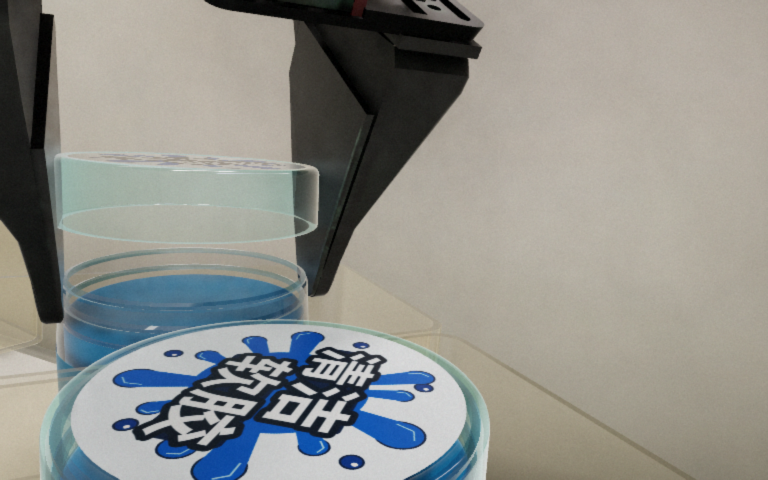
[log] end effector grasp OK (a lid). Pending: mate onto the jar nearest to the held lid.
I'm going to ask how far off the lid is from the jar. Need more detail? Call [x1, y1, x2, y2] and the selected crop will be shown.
[0, 10, 470, 480]
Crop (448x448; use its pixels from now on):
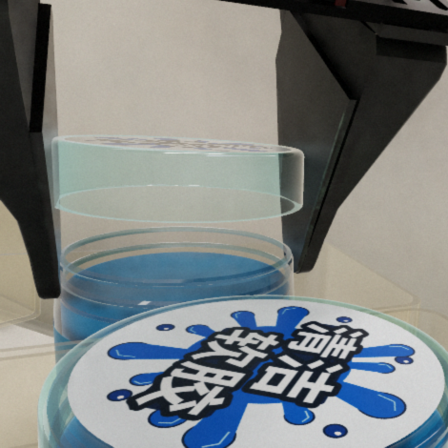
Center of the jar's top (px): (182, 248)
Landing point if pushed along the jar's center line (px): (184, 250)
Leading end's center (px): (184, 200)
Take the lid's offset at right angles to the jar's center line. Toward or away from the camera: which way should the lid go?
Away from the camera
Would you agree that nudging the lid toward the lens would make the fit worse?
Yes
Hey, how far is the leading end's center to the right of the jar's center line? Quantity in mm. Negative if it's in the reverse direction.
0.5
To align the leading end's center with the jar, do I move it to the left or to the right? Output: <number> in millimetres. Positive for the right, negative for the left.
-0.5
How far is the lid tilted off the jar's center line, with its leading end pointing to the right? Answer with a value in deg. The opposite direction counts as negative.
0
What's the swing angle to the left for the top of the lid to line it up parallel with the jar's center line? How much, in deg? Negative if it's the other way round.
0
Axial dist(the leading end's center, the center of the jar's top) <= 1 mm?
No
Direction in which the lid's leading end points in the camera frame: [-0.07, 0.98, 0.17]
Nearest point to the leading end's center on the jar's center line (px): (182, 198)
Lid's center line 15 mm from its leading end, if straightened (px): (184, 146)
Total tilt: 1°
